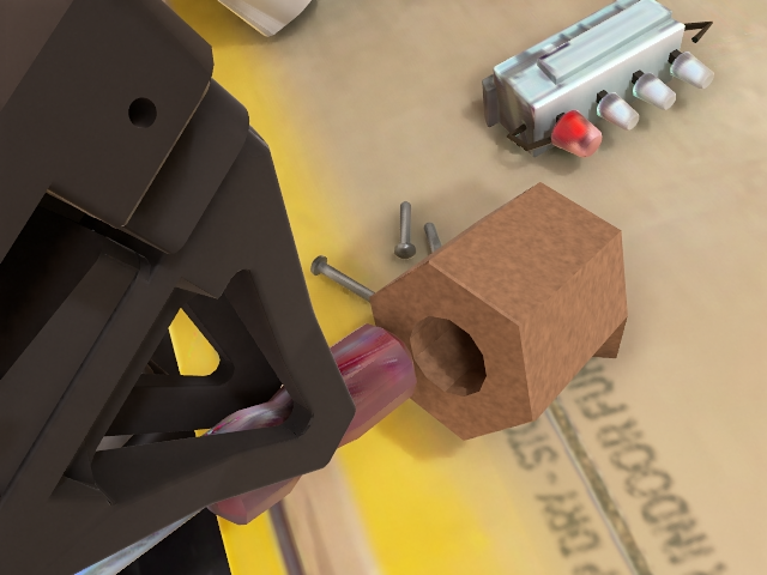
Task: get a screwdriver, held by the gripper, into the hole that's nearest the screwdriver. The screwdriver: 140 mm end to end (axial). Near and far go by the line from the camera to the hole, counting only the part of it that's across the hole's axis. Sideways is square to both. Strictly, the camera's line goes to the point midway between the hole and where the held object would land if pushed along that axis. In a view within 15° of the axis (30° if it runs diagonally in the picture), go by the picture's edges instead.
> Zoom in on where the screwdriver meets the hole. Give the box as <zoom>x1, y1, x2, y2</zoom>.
<zoom>270, 240, 500, 470</zoom>
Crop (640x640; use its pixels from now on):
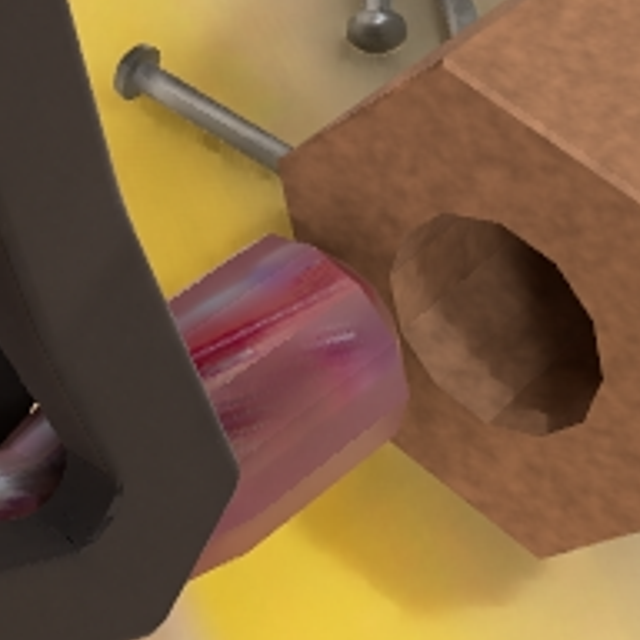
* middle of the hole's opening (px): (492,326)
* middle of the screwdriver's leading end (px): (350,316)
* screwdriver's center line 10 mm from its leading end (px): (269,376)
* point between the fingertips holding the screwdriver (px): (95,486)
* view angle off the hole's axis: 49°
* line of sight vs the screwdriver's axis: 58°
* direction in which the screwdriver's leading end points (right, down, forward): [0.69, -0.45, 0.56]
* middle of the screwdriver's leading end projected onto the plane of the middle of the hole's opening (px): (369,301)
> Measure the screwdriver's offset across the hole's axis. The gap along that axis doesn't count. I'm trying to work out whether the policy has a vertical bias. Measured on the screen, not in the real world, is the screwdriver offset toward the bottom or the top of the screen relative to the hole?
Top
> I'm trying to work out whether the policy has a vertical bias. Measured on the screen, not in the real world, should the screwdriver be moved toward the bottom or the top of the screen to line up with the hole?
Bottom
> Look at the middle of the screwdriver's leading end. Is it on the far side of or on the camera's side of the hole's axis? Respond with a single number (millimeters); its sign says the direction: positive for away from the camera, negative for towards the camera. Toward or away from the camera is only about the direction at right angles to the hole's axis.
10.6
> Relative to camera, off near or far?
Far
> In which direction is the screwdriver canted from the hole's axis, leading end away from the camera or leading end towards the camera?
towards
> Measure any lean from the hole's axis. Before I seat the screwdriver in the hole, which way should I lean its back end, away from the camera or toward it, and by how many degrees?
Toward the camera, by 6 degrees.
